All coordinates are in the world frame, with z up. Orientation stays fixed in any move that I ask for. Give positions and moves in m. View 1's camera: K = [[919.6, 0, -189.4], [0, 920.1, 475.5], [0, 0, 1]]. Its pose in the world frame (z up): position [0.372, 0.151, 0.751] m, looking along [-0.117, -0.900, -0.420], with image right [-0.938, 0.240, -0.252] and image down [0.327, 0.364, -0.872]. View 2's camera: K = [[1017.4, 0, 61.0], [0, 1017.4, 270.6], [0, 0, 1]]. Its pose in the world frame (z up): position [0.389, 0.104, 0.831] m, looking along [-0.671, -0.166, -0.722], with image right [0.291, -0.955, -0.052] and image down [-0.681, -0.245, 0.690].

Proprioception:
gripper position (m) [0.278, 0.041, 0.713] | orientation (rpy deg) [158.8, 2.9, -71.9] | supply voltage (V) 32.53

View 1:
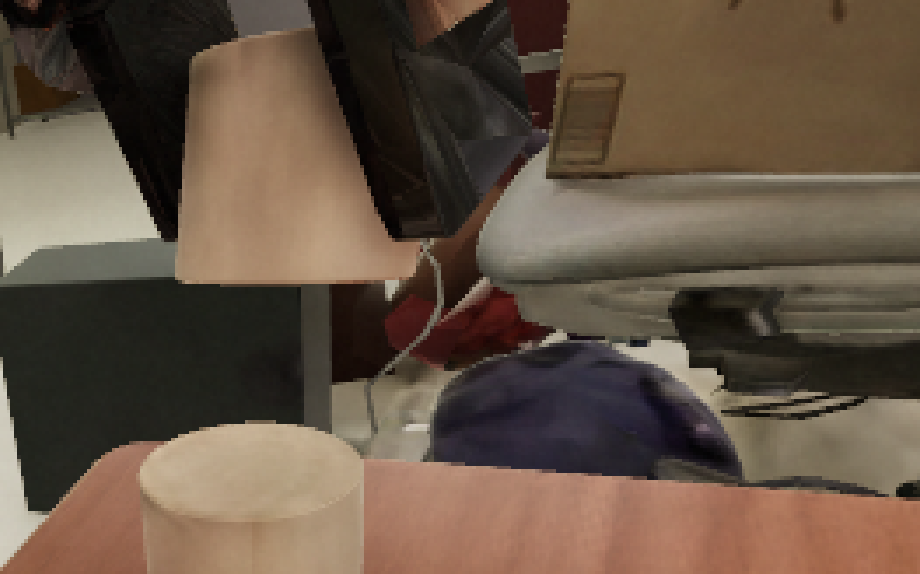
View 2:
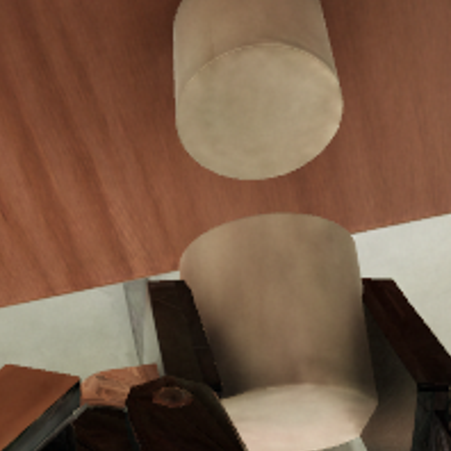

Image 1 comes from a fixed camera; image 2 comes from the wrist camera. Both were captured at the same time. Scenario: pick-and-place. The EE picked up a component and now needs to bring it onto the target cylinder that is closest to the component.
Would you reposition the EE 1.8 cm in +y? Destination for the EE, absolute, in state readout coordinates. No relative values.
[0.278, 0.059, 0.713]

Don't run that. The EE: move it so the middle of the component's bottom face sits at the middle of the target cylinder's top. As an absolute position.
[0.289, 0.045, 0.690]
